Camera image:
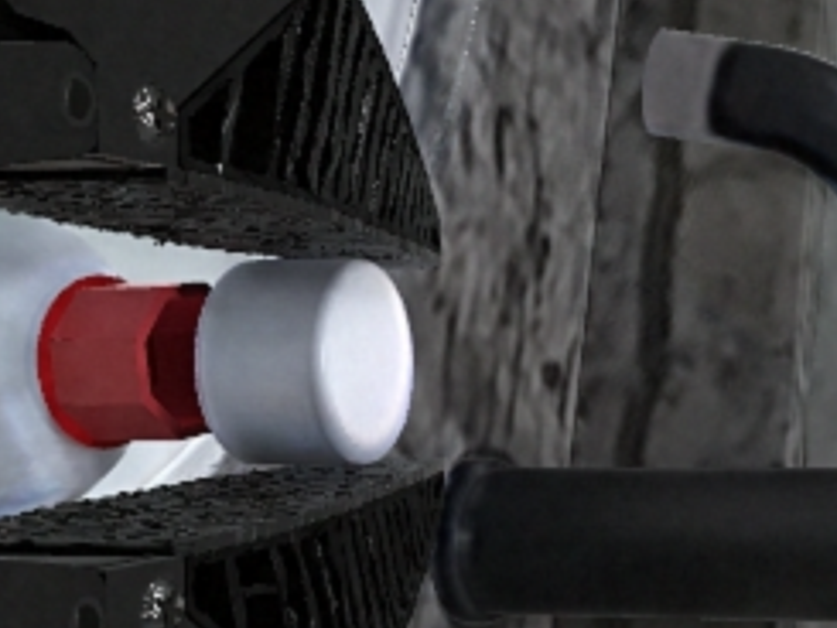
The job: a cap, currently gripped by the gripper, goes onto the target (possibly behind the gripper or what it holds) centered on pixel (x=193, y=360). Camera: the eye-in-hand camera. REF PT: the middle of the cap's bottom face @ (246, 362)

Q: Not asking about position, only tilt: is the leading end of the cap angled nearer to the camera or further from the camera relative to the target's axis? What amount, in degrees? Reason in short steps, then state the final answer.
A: Leading end at (246, 362)
10 mm back along its center line: (332, 362)
If it were straight, that would be at (324, 361)
The difference has a component of 8.7 px further from the camera
At about 5.6 px/mm, that's 8.7 / 5.6 = 1.6 mm
Its back end leans asin(1.6 / 10) = 9° that way, so its leading end points nearer to the camera
So: nearer, 9 deg
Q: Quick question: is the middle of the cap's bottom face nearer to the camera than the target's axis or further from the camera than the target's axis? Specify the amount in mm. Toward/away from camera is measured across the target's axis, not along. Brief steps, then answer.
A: Leading end at (246, 362), target at (193, 360)
Gap along the axis ≈ 3.9 mm
Pushed straight on, it lands at (216, 363)
Its miss has a component of 22.9 px further from the camera
Scale that way ≈ 6.23 px/mm
Offset = 22.9 / 6.23 = 3.7 mm
So: further, 3.7 mm
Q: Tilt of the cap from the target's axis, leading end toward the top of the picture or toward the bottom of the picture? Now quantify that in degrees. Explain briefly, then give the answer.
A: Leading end at (246, 362)
10 mm back along its center line: (332, 362)
If it were straight, that would be at (324, 361)
The difference has a component of 1.5 px toward the bottom of the picture
At about 9.03 px/mm, that's 1.5 / 9.03 = 0.2 mm
Its back end leans asin(0.2 / 10) = 1° that way, so its leading end points toward the top of the picture
So: up, 1 deg
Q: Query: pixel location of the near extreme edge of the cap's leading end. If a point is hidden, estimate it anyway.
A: (188, 364)
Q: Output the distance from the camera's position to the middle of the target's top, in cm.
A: 20.0 cm
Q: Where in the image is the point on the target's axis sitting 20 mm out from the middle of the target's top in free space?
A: (352, 356)
